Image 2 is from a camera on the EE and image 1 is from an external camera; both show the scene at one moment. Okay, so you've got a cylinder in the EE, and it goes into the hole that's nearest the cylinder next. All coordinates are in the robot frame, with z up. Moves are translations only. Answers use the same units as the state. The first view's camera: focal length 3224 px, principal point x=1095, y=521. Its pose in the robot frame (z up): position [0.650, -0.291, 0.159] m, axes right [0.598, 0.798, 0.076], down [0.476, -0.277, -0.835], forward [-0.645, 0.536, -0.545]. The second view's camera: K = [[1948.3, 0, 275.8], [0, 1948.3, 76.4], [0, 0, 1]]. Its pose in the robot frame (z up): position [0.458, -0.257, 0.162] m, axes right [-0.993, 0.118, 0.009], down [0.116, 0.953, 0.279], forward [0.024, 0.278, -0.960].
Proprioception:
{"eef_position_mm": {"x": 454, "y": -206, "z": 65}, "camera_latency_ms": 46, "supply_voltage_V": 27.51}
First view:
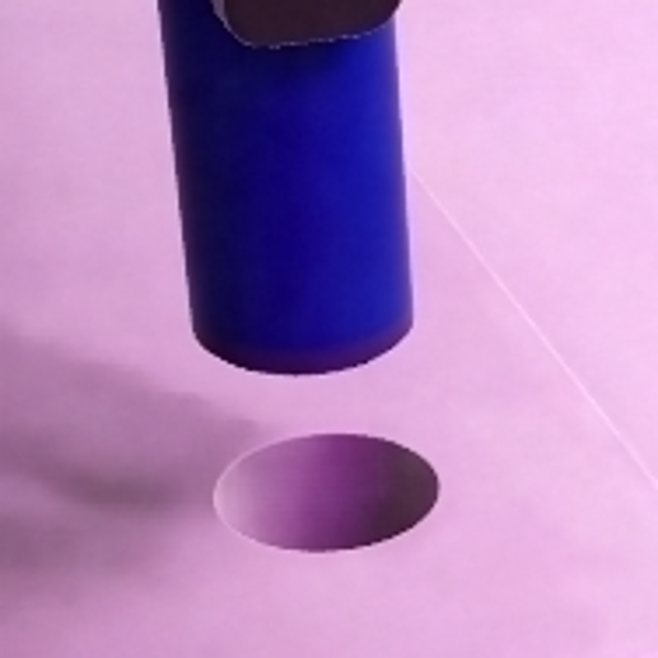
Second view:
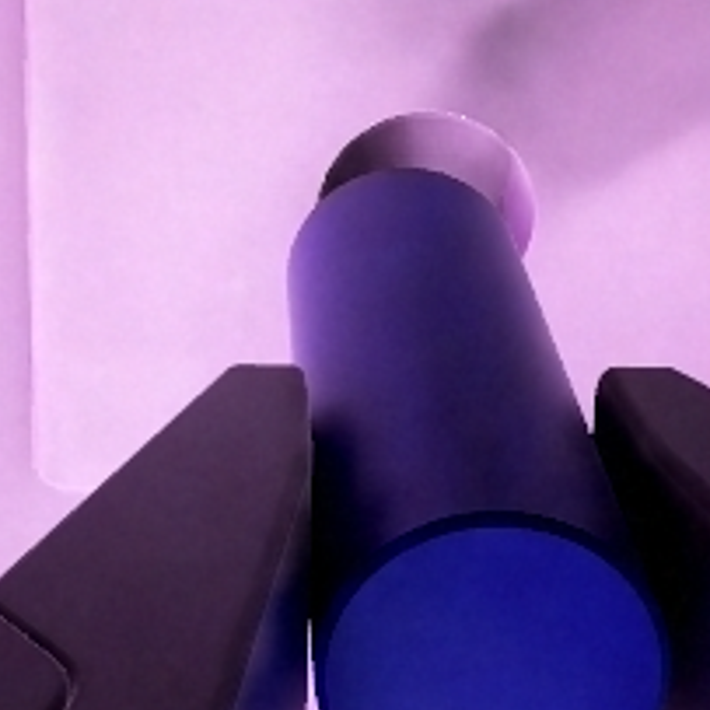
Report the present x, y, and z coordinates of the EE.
{"x": 454, "y": -206, "z": 65}
